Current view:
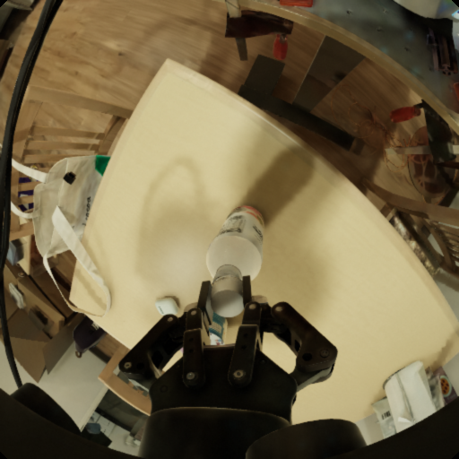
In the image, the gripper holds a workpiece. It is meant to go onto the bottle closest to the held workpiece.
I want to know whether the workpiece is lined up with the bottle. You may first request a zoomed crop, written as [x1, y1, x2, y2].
[170, 230, 270, 330]
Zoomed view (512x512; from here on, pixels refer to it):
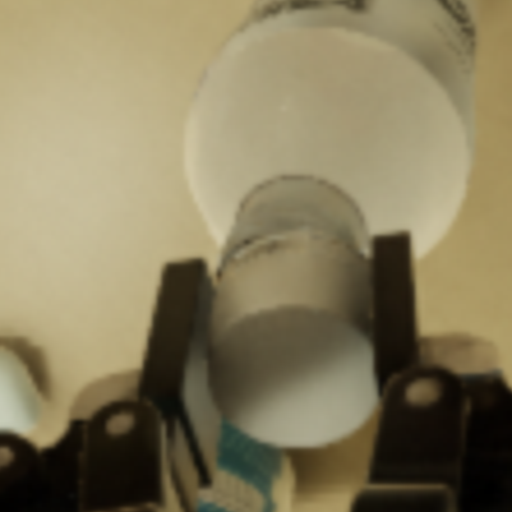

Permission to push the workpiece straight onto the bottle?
Not yet. Tilt the workpiece's rear end 5° left and 5° to the far side, pivoting on its leading end. Shift the workpiece 4.3 mm left. Then push it straight on.

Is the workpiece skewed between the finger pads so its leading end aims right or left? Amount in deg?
0°
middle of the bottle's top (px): [282, 292]
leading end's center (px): [302, 308]
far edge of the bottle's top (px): [266, 343]
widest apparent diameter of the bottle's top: 137 px
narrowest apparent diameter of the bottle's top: 109 px
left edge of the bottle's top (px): [216, 272]
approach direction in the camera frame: [0.16, -0.33, 0.93]
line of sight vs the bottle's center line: 36°
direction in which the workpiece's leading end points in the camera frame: [0.05, -0.26, 0.96]
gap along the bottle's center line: 3.4 mm
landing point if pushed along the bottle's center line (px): [305, 297]
